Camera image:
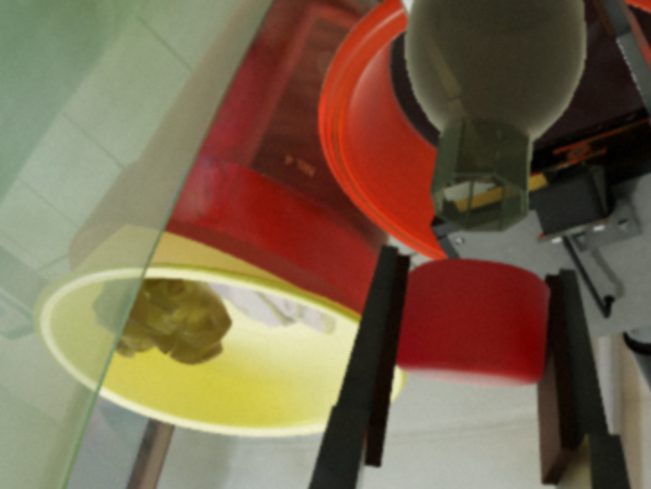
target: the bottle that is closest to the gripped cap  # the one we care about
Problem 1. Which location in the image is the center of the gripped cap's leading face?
x=478, y=277
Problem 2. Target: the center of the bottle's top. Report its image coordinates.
x=479, y=204
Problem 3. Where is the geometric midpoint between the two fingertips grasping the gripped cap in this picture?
x=474, y=287
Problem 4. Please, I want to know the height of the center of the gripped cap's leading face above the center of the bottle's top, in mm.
26.7
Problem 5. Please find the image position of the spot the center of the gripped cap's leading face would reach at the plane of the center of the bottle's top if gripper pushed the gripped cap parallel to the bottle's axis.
x=486, y=186
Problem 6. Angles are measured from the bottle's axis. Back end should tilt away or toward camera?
toward
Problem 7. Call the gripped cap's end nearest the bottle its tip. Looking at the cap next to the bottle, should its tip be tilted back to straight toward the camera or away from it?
Its tip should be tilted back away from the camera.
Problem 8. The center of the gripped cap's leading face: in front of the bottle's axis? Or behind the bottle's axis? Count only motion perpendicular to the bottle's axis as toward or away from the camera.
In front
